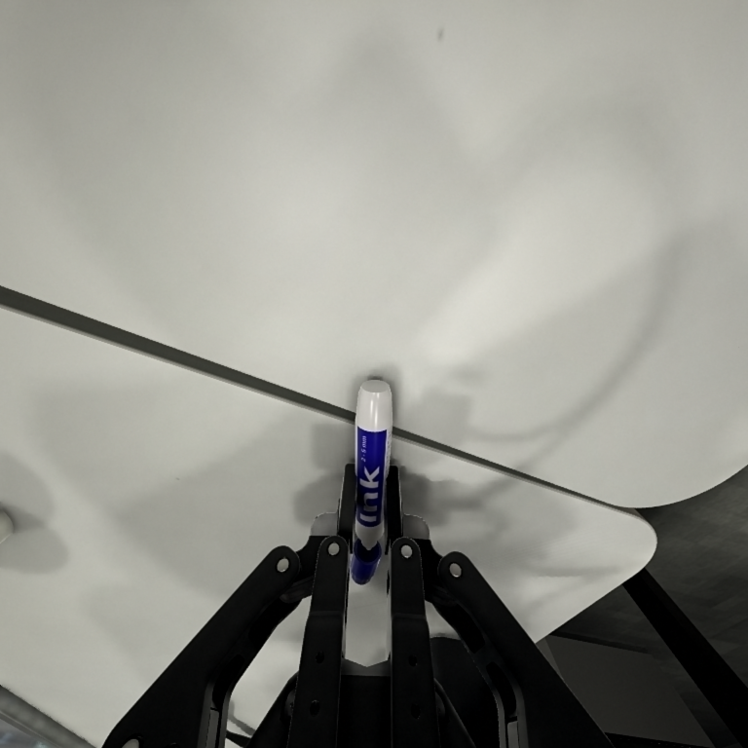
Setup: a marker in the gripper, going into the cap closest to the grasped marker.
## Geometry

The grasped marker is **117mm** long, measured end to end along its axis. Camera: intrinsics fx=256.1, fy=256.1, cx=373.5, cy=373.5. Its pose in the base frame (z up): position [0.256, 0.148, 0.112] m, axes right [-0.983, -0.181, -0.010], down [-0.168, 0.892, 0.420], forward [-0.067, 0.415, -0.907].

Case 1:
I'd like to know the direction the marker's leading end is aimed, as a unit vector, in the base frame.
[-0.14, 0.99, 0.00]
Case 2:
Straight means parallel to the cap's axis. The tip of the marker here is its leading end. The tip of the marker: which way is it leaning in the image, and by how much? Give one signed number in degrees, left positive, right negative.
-8°
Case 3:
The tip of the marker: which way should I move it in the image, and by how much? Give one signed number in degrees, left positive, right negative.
8°
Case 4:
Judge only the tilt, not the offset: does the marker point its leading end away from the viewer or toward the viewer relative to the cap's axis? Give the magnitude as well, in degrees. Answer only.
3° away
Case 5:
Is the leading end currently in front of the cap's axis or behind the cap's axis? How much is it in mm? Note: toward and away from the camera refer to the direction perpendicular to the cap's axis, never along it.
0.0 mm
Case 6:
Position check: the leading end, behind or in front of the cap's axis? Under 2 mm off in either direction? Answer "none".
none
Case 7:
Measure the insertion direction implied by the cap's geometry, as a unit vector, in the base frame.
[0.00, 1.00, 0.00]
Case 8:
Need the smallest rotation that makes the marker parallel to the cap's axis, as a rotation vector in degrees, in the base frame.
[0, 0, -8]
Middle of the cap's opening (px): (367, 549)
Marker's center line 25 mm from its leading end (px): (369, 521)
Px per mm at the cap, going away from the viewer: 1.6
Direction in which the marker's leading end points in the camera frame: [-0.04, 0.90, 0.42]
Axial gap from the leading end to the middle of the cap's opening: 2.9 mm
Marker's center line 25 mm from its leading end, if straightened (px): (376, 521)
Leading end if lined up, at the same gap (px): (368, 546)
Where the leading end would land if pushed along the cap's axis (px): (368, 549)
